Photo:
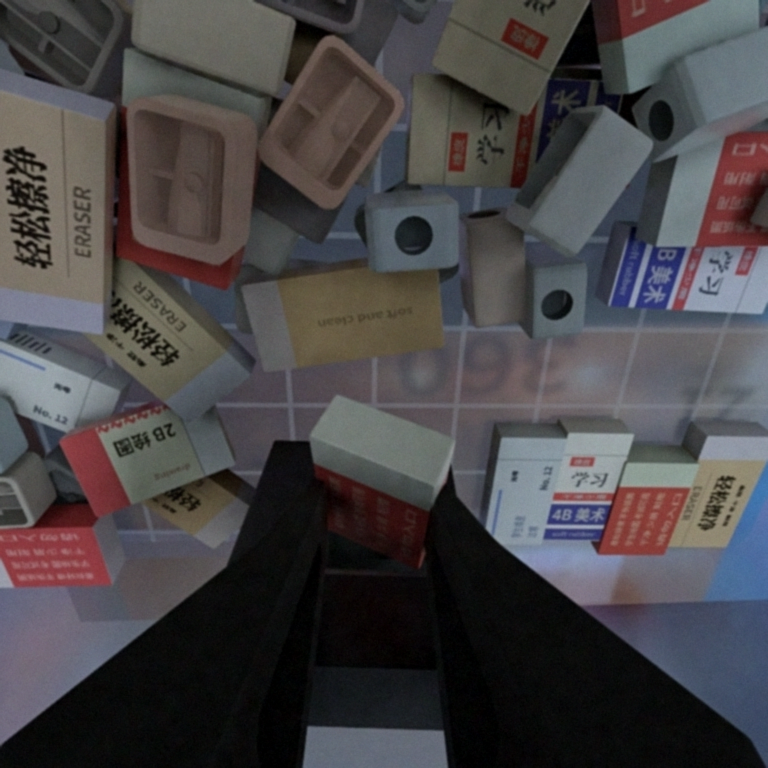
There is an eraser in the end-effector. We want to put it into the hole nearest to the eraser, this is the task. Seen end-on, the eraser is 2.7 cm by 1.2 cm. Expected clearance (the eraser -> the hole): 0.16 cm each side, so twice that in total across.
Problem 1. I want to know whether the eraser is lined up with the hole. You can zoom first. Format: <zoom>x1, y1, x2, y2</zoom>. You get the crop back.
<zoom>220, 310, 540, 630</zoom>
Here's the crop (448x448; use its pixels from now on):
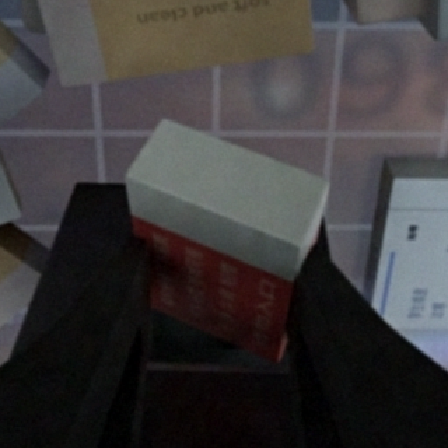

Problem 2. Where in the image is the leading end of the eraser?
(223, 306)

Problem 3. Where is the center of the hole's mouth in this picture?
(223, 333)

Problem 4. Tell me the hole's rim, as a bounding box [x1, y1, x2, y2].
[140, 303, 304, 367]

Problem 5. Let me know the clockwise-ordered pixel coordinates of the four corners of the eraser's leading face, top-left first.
(174, 253), (301, 308), (277, 366), (145, 305)

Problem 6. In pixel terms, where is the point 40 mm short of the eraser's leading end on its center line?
(226, 192)

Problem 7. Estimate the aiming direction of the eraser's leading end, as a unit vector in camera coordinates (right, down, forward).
[-0.02, 0.64, 0.77]

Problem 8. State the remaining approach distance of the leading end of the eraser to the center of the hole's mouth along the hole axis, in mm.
7.0 mm

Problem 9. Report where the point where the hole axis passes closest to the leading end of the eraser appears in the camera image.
(224, 306)

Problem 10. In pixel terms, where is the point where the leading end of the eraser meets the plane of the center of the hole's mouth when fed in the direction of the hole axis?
(222, 334)

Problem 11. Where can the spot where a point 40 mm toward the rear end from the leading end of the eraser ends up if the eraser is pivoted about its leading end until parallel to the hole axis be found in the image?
(228, 120)

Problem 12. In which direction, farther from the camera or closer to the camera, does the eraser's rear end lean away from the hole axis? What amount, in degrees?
Closer, 23.3°

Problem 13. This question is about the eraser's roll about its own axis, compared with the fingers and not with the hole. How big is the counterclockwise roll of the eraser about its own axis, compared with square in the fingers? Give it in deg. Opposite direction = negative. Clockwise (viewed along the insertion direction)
-24.9

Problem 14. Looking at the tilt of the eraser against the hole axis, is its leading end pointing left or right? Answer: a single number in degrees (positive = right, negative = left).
0.0

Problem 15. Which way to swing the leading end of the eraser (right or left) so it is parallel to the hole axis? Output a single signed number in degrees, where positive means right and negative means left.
0.0

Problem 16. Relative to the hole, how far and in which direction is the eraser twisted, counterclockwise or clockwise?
It's twisted 22.9° clockwise.

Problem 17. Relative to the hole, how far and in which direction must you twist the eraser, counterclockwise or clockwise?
Twist it 22.9° counterclockwise.
